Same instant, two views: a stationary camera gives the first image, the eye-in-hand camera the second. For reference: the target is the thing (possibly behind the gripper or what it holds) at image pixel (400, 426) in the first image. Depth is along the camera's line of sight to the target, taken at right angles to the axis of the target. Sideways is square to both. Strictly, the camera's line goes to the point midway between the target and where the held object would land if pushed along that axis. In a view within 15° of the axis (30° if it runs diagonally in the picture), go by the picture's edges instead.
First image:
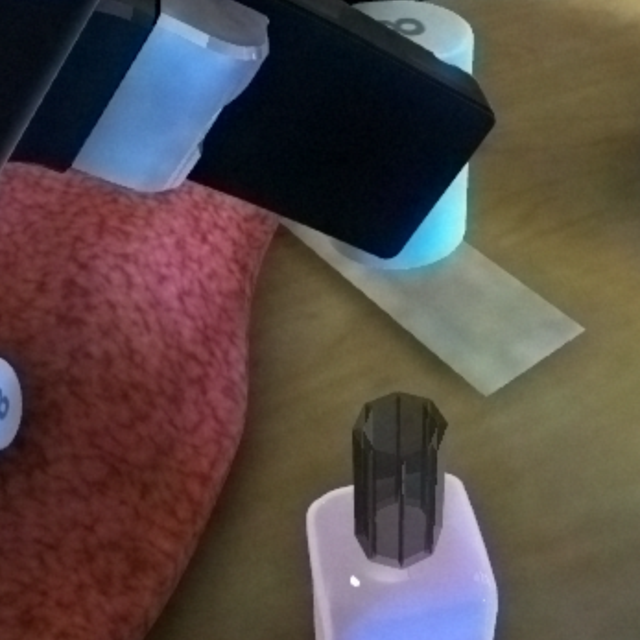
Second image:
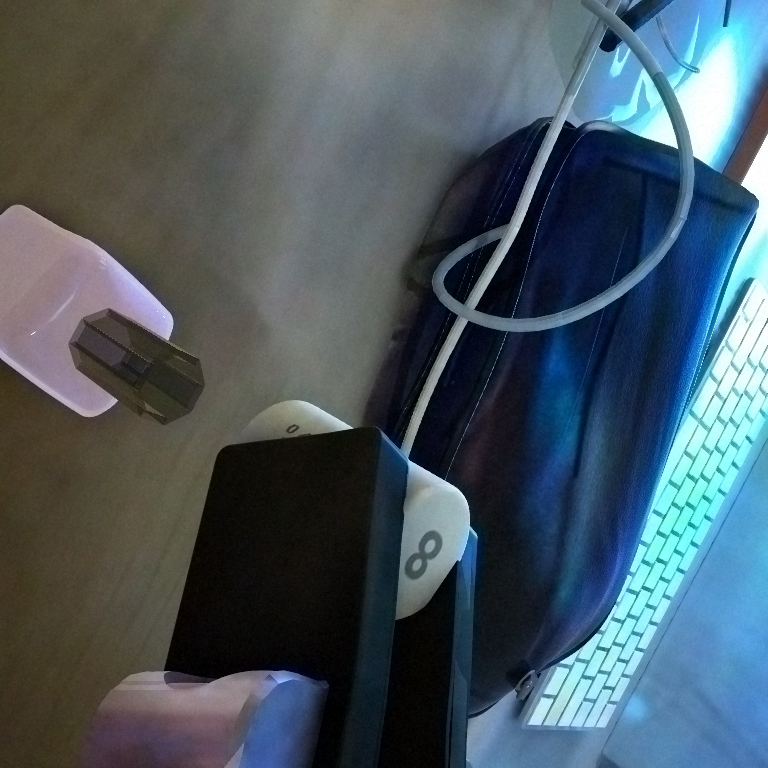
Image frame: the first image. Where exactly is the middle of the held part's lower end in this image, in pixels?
(395, 226)
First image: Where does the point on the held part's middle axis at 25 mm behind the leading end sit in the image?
(396, 47)
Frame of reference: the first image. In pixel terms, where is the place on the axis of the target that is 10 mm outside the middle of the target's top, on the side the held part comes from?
(400, 376)
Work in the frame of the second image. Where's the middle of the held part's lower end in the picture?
(279, 460)
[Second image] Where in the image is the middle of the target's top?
(170, 387)
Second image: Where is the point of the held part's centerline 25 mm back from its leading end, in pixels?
(408, 545)
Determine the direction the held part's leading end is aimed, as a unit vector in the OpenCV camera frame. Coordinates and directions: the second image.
[-0.69, -0.33, 0.65]
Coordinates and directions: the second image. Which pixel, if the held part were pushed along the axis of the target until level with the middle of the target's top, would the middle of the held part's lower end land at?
(157, 377)
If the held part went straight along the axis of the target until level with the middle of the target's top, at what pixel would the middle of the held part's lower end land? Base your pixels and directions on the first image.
(395, 409)
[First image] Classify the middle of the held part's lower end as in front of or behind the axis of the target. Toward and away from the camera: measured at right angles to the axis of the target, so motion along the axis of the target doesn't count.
behind
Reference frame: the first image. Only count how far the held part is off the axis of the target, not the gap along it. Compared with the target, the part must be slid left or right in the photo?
Right
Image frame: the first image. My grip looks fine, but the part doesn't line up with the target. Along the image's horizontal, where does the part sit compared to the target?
To the left of it.
